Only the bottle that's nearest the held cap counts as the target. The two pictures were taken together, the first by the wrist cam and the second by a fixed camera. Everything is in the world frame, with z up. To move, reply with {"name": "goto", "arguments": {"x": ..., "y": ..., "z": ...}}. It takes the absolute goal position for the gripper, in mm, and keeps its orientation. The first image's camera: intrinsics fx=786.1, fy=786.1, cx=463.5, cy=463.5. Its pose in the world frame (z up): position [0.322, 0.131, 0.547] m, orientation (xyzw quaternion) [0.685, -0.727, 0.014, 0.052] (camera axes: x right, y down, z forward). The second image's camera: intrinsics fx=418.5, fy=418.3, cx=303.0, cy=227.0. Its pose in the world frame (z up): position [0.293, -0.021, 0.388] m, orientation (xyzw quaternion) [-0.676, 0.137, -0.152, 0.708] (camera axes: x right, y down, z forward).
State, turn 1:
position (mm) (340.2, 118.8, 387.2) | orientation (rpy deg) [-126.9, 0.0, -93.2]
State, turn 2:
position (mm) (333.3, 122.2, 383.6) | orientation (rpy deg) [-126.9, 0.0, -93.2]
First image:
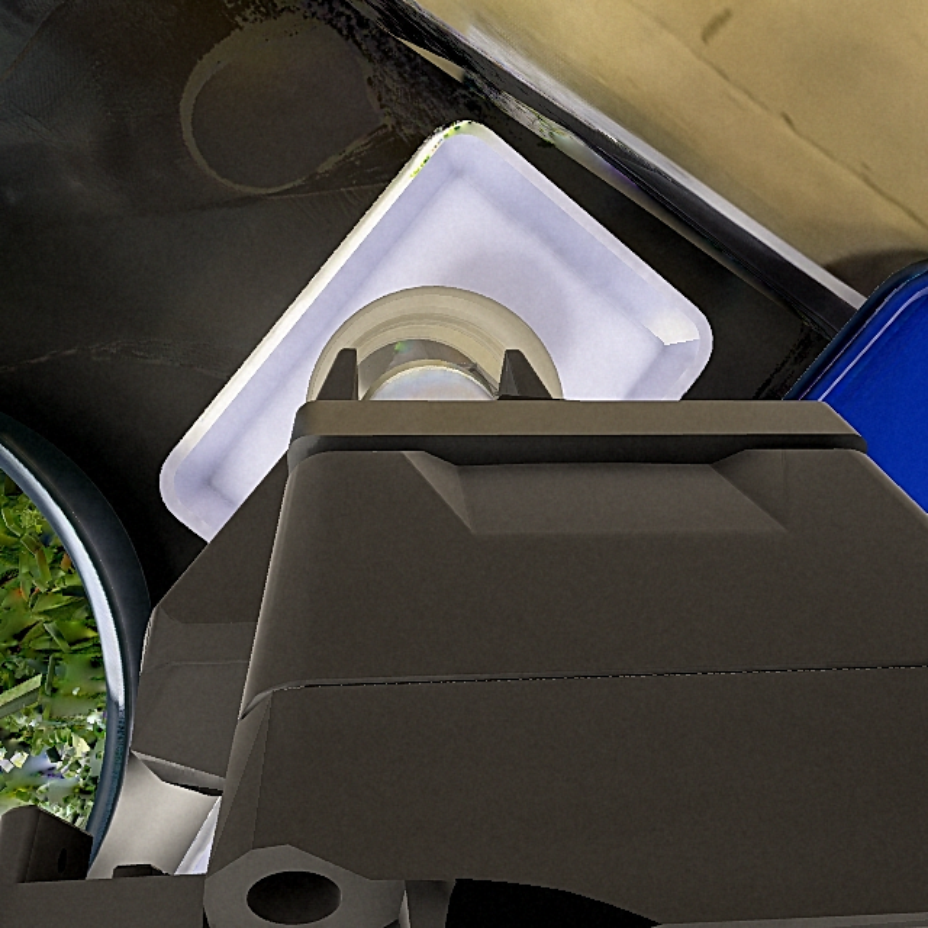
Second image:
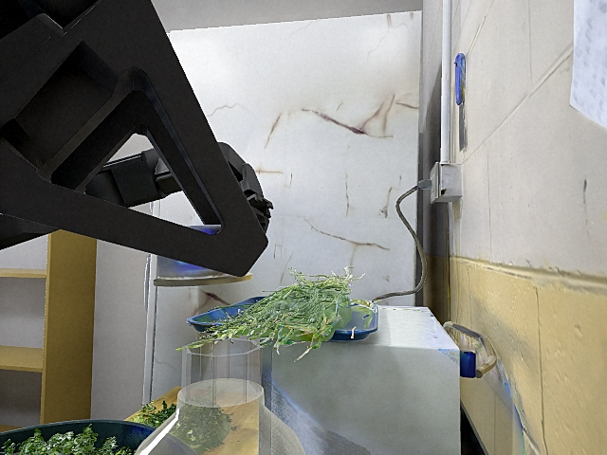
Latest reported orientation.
[-126.9, 0.0, -93.2]
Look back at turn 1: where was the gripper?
(340.2, 118.8, 387.2)
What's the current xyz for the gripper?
(333.3, 122.2, 383.6)
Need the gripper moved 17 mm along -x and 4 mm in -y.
{"name": "goto", "arguments": {"x": 316.3, "y": 118.2, "z": 383.6}}
